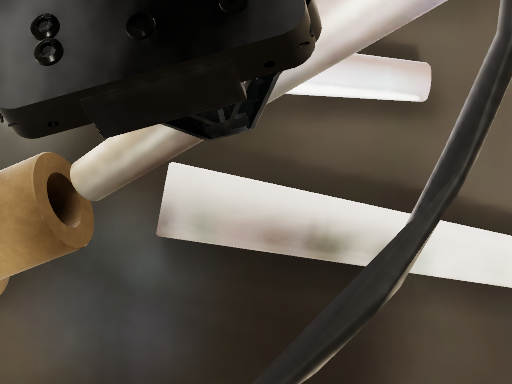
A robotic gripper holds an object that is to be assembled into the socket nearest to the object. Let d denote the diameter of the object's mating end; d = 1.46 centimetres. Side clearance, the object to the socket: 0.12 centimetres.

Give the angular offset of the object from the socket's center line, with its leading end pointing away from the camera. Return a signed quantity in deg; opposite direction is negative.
7.2
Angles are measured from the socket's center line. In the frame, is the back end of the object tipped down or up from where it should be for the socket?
up
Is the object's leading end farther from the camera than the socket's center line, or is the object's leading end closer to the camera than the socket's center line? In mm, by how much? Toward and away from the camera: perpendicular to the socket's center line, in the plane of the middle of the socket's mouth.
farther, 4 mm
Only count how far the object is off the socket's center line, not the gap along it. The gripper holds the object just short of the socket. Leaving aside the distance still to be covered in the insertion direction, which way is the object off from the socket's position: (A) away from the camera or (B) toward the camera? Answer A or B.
A
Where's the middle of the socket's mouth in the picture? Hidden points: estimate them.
(64, 199)
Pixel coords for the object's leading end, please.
(85, 182)
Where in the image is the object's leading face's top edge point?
(74, 162)
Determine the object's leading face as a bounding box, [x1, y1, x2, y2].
[68, 162, 101, 202]
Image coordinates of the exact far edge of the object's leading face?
(97, 177)
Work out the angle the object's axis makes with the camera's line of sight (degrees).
54.7°
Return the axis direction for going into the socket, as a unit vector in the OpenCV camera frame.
[-0.87, 0.33, 0.38]
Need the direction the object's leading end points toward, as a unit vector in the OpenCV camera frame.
[-0.75, 0.44, 0.49]
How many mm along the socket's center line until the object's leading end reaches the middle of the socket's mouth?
7 mm
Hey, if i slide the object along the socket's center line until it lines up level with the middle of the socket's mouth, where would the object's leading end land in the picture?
(66, 189)
